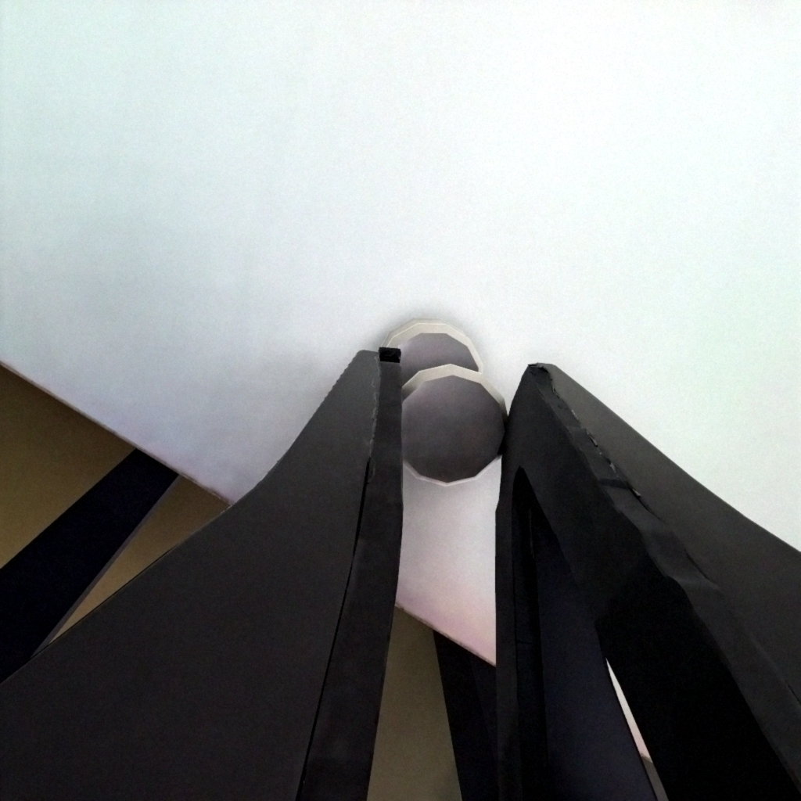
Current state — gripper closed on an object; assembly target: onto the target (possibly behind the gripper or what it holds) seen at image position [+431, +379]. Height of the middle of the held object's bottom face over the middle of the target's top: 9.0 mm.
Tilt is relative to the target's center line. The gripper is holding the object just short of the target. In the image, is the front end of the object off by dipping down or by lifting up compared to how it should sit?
down
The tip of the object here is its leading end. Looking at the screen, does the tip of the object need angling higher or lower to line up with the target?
Higher
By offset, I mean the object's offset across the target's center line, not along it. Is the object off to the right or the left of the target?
It's off to the right.
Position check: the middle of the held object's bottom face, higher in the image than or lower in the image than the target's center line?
Lower
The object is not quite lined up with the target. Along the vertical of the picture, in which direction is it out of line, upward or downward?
Downward
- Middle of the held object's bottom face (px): x=446, y=422
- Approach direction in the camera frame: [-0.05, -0.25, 0.97]
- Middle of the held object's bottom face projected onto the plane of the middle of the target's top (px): x=439, y=405
